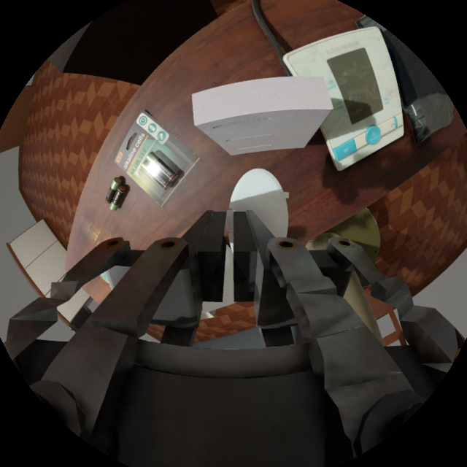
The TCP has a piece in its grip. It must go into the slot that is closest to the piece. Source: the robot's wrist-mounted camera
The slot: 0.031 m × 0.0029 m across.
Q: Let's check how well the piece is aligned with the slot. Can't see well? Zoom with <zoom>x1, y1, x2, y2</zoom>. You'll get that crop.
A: <zoom>220, 130, 330, 240</zoom>
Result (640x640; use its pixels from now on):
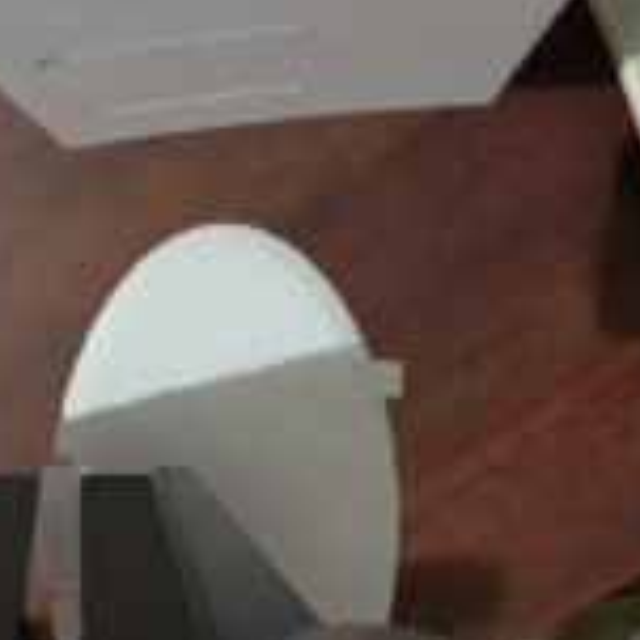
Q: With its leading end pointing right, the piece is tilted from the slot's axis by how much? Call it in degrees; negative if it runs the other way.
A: +7
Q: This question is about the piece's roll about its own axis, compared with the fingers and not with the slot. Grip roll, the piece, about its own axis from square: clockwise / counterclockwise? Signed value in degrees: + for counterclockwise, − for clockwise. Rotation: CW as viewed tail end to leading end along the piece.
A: +7
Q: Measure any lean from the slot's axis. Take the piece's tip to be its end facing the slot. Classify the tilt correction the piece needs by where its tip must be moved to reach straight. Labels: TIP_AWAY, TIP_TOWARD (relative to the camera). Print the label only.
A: TIP_TOWARD
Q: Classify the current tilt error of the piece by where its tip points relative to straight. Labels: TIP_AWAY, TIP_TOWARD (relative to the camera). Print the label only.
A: TIP_AWAY
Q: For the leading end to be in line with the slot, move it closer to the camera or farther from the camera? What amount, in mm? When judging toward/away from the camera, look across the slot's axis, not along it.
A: farther, 2 mm
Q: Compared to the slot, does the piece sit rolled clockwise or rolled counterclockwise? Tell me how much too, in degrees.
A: clockwise, 6 degrees
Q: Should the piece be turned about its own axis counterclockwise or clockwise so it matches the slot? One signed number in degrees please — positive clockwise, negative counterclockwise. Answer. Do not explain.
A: -6
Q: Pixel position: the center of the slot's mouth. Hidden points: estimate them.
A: (164, 42)
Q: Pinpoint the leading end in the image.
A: (227, 224)
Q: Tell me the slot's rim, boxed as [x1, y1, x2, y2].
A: [33, 24, 299, 65]
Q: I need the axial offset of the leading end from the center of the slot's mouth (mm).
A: 23 mm
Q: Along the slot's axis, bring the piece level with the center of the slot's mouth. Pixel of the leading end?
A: (200, 33)
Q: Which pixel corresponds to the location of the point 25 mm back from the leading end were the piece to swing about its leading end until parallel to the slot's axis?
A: (253, 446)
